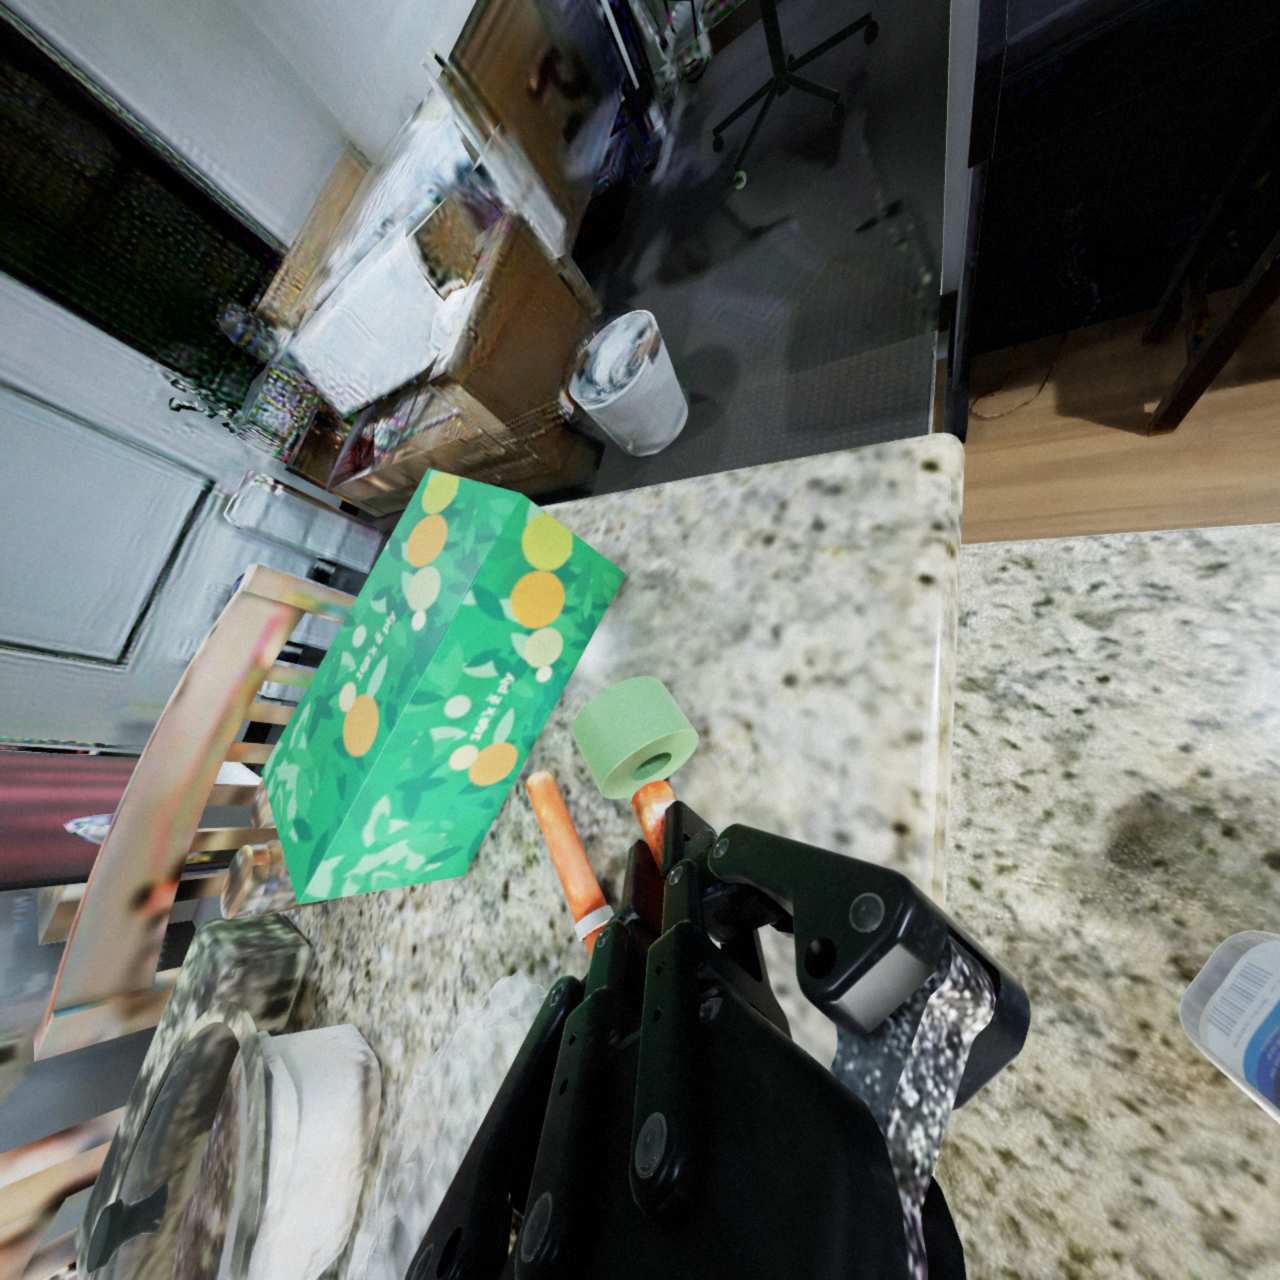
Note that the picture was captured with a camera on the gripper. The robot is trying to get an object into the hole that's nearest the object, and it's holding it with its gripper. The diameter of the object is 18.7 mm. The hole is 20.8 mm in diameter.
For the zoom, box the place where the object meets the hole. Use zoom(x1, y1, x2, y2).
zoom(580, 710, 720, 850)
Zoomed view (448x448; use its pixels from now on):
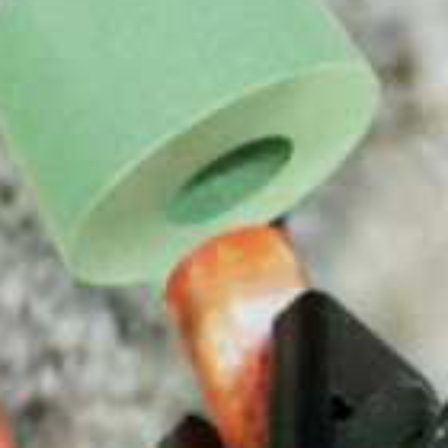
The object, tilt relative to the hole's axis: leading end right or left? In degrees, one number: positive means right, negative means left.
3
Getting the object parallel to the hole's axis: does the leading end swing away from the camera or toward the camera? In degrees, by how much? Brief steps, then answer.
If it were straight, the object would be seen about 73° from end-on
It's seen about 60° from end-on
Its tail end leans 73 - 60 = 13° toward the camera, so its leading end points away from the camera
Answer: 13° toward
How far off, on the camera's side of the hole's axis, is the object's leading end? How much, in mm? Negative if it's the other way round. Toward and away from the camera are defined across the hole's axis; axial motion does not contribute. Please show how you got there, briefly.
Leading end at [228, 273], hole at [230, 181]
Gap along the axis ≈ 11.8 mm
Pushed straight in, it lands at [186, 198]
Its miss has a component of 8.5 px toward the camera
Scale that way ≈ 2.5 px/mm
Offset = 8.5 / 2.5 = 3.4 mm
Answer: 3.4
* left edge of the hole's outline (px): [166, 220]
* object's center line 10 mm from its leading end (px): [258, 337]
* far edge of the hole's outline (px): [241, 203]
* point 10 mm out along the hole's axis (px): [265, 242]
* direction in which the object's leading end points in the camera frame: [-0.37, -0.55, 0.75]
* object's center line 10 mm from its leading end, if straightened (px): [265, 341]
